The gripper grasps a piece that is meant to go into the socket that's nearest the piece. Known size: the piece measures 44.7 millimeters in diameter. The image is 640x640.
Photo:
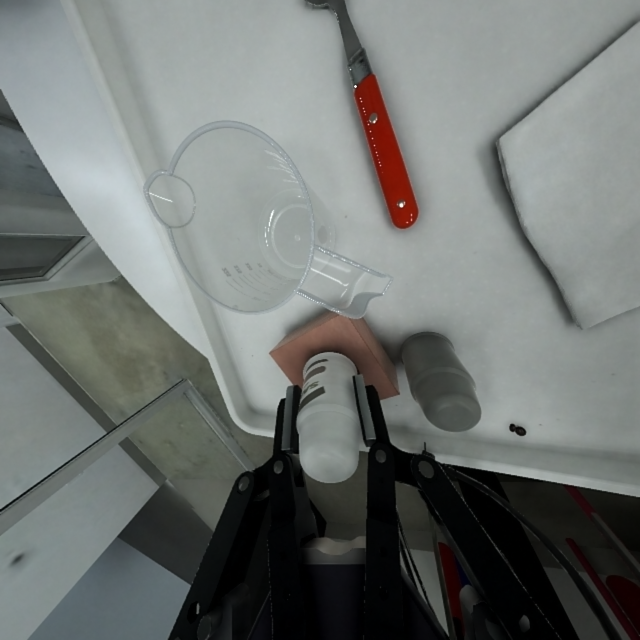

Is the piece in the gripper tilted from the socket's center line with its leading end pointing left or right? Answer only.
Left

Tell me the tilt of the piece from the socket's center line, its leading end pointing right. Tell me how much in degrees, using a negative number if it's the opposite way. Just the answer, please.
-12

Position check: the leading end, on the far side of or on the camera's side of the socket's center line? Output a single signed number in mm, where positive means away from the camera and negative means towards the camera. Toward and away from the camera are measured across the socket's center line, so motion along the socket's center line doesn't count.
-6.7

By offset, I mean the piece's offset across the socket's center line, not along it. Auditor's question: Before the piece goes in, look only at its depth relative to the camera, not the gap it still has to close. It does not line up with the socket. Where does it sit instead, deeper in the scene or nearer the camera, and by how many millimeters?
Nearer the camera, 6.7 mm
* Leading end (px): (329,373)
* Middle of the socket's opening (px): (332,375)
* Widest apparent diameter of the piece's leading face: 52 px
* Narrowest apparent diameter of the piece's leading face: 42 px
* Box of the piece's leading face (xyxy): [304, 351, 356, 393]
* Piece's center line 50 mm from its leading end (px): (329,428)
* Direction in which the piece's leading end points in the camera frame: [0.06, -0.39, 0.92]
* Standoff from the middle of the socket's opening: 6.7 mm
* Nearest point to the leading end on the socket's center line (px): (330,380)
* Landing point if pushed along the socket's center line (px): (331,368)
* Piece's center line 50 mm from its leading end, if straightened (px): (311,425)
